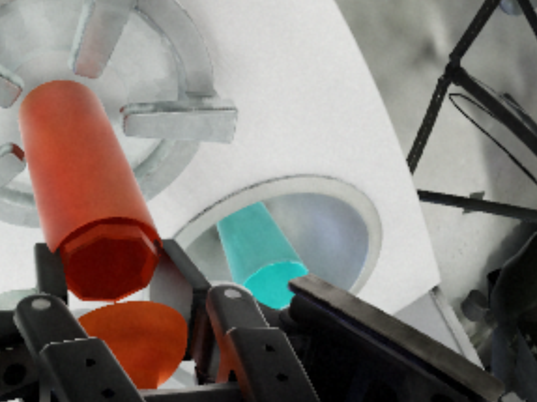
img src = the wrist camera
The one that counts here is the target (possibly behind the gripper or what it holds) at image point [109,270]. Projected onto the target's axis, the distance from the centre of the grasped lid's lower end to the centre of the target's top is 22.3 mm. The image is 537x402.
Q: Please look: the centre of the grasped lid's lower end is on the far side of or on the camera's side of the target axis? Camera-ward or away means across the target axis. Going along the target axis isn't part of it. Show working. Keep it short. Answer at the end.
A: Leading end at (122, 340), target at (109, 270)
Gap along the axis ≈ 22.3 mm
Pushed straight on, it lands at (110, 279)
Its miss has a component of 9.0 px away from the camera
Scale that way ≈ 2.3 px/mm
Offset = 9.0 / 2.3 = 3.9 mm
Final answer: far side

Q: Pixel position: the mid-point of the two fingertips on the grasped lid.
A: (103, 268)

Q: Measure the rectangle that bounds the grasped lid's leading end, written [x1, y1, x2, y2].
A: [57, 299, 186, 375]

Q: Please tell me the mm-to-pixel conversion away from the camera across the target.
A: 2.3

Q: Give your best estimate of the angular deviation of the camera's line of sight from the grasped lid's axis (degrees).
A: 56°

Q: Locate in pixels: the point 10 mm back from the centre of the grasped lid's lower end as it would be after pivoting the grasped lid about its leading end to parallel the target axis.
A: (128, 372)
